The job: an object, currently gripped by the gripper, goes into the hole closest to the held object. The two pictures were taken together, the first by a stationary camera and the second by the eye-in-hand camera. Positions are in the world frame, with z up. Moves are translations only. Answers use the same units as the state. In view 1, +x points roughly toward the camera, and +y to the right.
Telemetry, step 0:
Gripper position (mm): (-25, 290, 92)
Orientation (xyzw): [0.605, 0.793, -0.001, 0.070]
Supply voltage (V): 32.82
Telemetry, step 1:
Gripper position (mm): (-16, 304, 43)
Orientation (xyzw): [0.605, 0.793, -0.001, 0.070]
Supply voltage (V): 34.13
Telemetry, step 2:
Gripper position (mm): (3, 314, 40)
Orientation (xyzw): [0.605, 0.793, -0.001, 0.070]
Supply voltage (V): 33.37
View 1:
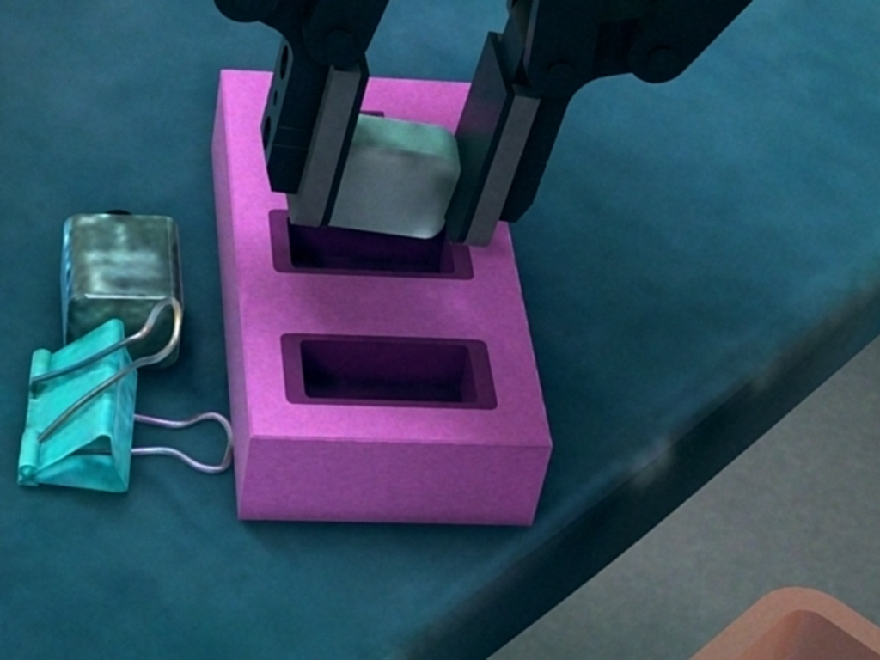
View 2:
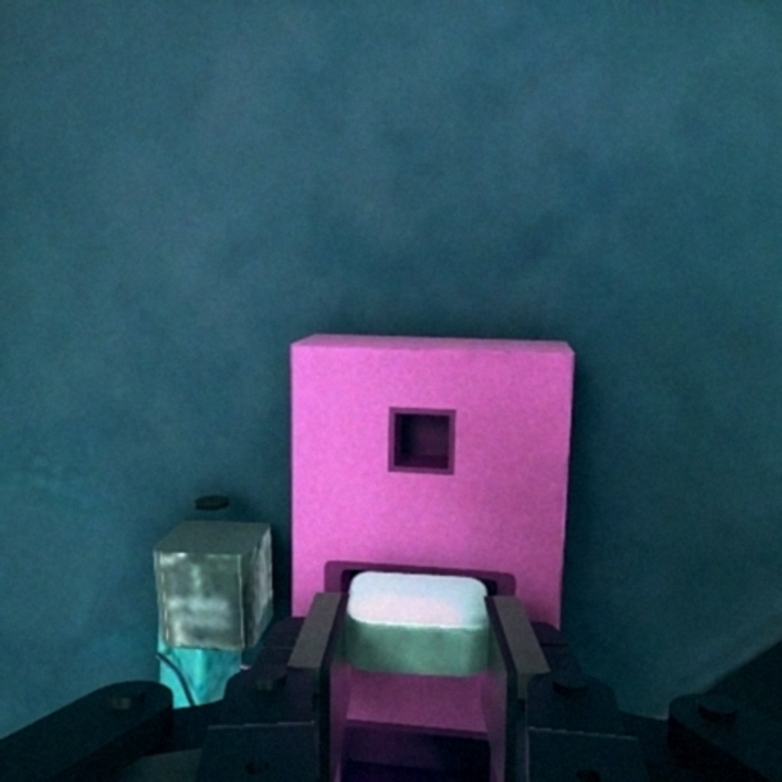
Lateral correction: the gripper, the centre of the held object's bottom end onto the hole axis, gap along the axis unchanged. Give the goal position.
(7, 315, 40)
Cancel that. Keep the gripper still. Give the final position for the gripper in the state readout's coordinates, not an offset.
(3, 314, 40)
